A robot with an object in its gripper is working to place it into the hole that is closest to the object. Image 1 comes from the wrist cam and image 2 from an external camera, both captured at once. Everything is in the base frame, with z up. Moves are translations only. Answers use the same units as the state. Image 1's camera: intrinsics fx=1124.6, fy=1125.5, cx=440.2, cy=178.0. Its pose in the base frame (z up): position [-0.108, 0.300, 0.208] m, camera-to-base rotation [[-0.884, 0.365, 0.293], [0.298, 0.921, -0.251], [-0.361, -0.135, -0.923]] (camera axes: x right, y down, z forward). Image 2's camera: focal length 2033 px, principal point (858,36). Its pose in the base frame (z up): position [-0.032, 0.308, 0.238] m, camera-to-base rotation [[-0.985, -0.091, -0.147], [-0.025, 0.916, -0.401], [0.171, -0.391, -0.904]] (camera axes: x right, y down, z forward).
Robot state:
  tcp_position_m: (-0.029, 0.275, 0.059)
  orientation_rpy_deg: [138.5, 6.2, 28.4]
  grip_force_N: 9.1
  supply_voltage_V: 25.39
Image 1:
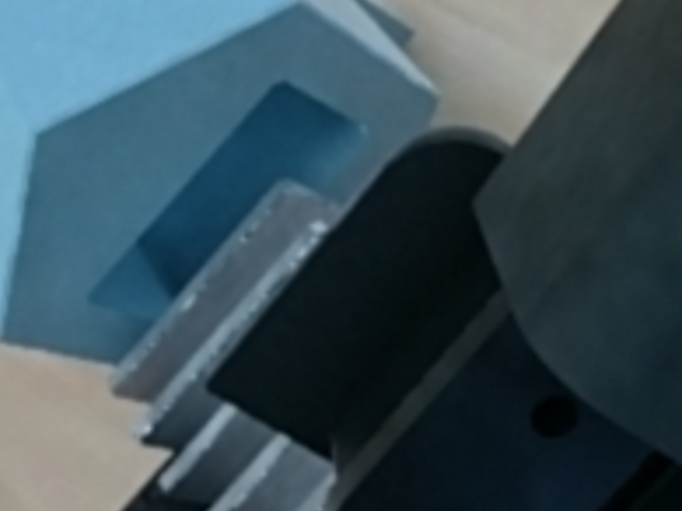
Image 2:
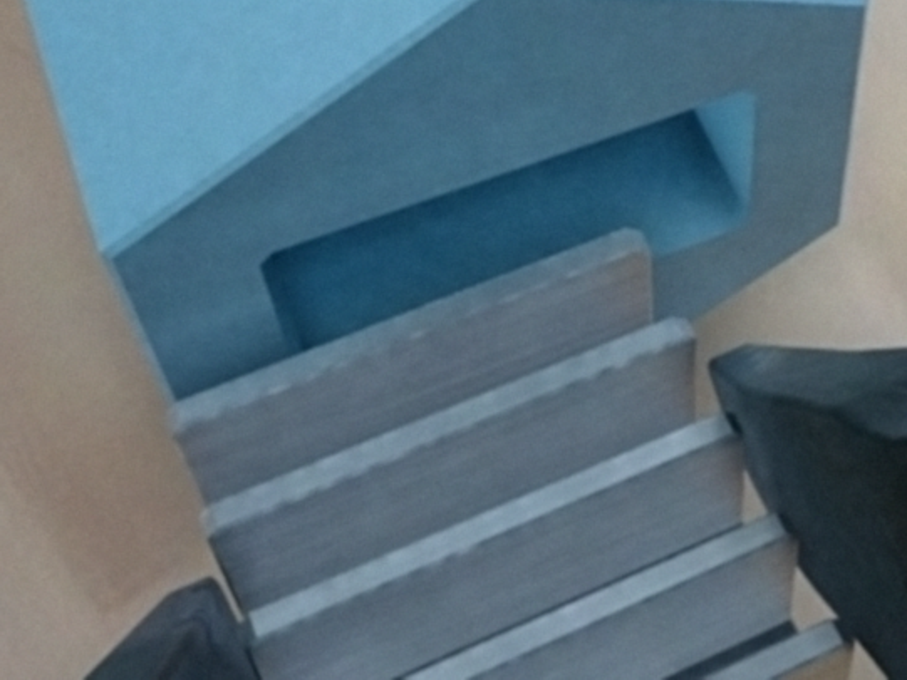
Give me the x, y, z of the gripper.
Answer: (-0.029, 0.275, 0.059)
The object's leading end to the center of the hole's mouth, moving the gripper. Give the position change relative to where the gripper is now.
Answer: (-0.008, -0.010, 0.009)
